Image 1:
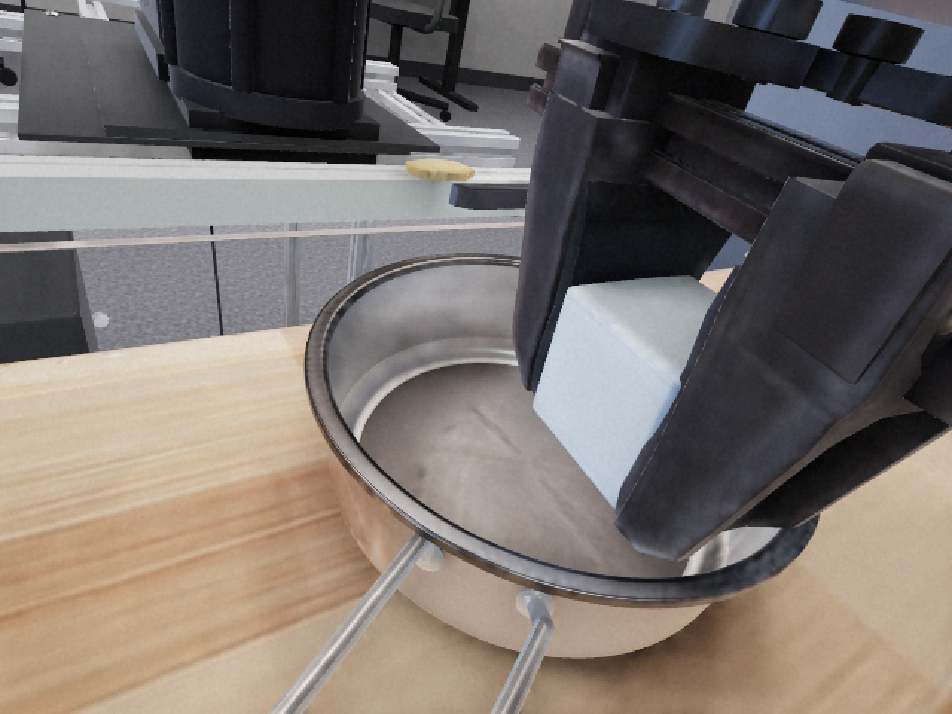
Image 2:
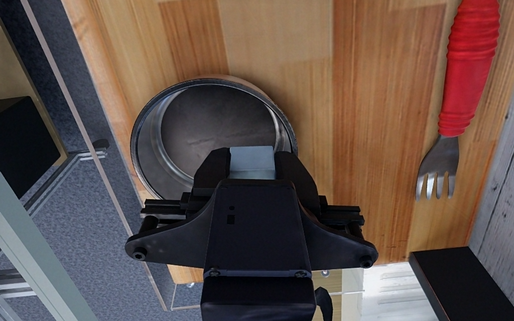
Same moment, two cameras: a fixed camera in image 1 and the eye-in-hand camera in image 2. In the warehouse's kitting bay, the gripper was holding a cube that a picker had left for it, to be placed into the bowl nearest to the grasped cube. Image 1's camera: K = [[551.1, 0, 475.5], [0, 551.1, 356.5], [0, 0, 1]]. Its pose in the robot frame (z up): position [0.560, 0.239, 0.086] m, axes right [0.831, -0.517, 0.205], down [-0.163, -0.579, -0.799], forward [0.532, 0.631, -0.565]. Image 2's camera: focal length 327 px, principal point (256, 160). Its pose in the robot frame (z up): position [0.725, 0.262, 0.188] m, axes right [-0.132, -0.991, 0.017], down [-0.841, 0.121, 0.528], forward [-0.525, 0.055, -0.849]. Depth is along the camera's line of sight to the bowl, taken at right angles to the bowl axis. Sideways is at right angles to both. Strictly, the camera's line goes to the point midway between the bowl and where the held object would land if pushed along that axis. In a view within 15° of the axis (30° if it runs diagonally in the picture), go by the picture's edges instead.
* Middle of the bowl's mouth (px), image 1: (564, 367)
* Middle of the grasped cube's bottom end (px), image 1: (629, 438)
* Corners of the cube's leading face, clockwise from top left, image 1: (528, 405), (639, 381), (736, 473), (616, 516)
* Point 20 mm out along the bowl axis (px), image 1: (599, 274)
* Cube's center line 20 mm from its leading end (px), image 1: (676, 336)
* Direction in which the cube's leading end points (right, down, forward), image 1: [-0.17, 0.80, 0.57]
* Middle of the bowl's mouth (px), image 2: (214, 160)
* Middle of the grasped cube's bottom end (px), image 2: (252, 164)
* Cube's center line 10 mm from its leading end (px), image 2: (252, 174)
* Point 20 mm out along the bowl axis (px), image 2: (211, 180)
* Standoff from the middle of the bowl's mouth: 0.2 cm
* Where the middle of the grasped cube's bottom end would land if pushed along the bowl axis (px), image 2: (252, 162)
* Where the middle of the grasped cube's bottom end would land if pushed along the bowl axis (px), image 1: (624, 448)
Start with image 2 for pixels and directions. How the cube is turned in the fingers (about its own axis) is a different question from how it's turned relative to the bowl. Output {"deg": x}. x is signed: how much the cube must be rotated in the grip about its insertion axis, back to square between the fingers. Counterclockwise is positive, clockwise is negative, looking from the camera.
{"deg": -5}
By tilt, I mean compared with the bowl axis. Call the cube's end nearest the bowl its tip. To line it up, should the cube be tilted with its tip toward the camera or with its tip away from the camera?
Tilt it 2° with its tip away from the camera.
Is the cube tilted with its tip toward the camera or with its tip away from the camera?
It's tilted 2° with its tip toward the camera.
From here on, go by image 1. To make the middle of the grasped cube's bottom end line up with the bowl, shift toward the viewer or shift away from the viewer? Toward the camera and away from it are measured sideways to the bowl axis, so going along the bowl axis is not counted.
Away
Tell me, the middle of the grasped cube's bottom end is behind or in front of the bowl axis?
In front
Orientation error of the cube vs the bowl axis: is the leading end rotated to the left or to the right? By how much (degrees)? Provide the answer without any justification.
Right, 2 deg
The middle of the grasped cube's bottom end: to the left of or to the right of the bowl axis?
Right
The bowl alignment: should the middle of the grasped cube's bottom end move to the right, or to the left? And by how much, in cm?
Left, 1.5 cm
